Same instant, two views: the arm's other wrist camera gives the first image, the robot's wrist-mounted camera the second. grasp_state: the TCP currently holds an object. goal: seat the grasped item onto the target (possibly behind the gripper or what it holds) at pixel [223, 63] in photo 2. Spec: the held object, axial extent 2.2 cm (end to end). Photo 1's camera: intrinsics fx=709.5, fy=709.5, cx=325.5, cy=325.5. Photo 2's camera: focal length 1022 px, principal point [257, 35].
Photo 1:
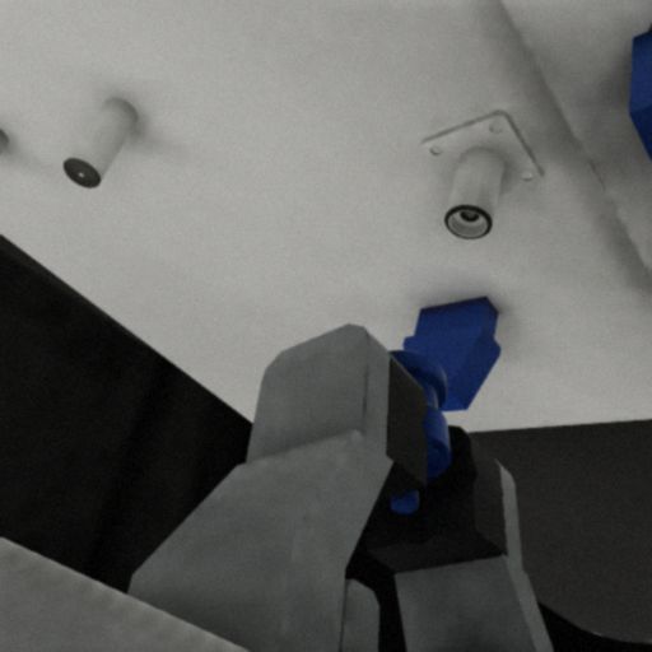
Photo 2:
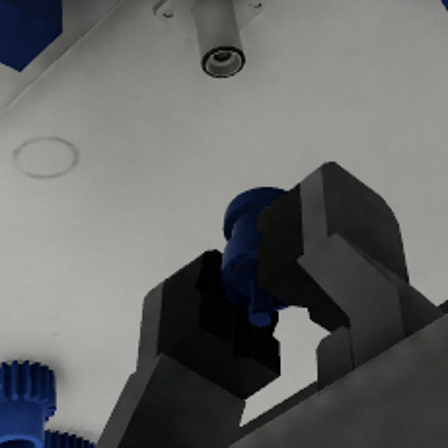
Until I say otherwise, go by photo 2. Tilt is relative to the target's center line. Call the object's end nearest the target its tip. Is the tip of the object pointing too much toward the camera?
No

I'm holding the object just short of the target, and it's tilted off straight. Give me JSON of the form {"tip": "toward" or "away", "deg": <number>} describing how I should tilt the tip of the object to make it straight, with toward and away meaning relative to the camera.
{"tip": "toward", "deg": 14.1}

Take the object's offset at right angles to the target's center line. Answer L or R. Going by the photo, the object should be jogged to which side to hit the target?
L

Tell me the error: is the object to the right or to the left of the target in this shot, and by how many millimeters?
To the right, 2.1 millimeters

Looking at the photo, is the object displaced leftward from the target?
No

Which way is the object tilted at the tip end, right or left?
Right

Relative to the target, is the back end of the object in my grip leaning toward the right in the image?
No

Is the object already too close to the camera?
No

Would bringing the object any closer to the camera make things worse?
No

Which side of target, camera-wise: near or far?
Far.
